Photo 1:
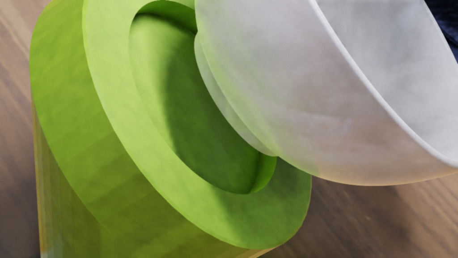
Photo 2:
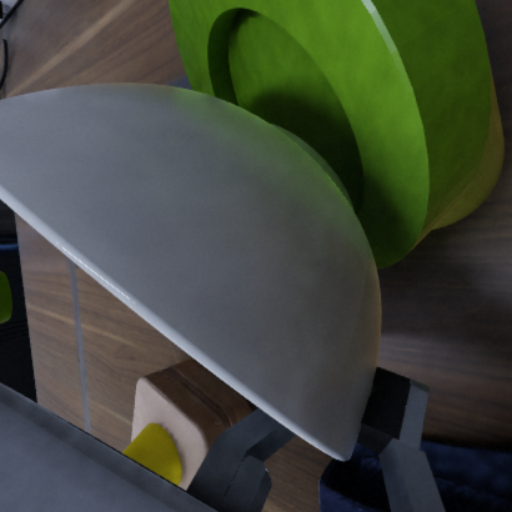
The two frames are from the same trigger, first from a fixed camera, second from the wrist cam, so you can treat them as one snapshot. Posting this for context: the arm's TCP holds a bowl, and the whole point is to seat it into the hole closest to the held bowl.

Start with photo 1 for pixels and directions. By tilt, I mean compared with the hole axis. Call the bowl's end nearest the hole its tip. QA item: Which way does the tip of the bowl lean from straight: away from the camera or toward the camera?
The tip leans 8° toward the camera.
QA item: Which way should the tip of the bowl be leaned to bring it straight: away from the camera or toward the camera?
The tip should be leaned 8° away from the camera.
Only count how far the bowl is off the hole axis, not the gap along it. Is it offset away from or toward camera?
Away
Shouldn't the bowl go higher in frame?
Yes
